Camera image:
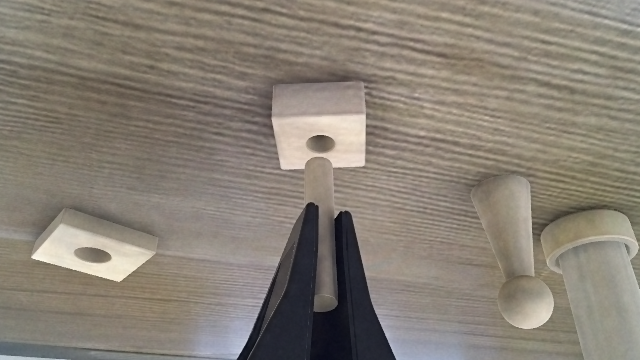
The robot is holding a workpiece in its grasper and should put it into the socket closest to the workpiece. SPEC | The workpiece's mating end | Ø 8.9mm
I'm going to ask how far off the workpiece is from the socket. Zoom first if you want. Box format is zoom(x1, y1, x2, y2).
zoom(220, 90, 420, 290)
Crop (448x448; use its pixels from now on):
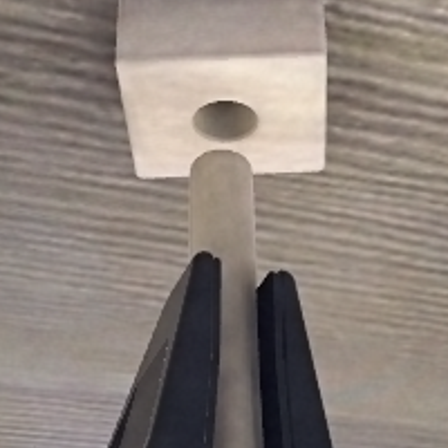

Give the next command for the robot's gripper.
Swing the workpiece's back end 7° to the far side, pivoting on its leading end. Shift the workpiece 0.7 mm right and 6.9 mm to the far side. Then push it straight in.

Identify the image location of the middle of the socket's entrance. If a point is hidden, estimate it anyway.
(225,123)

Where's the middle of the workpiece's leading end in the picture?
(220,168)

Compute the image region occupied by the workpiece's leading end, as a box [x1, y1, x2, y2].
[189, 147, 252, 189]

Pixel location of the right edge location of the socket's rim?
(257,123)

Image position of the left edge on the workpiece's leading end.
(189,169)

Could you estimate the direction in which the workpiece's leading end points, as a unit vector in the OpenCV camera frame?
[-0.02, -0.75, 0.66]

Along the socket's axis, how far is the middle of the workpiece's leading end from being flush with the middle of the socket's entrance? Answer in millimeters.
13.5 mm

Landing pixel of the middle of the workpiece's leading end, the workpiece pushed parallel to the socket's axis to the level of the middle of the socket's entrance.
(220,94)

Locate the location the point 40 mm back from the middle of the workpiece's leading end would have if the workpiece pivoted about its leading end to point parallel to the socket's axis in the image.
(222,433)

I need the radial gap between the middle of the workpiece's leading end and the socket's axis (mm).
6.9 mm
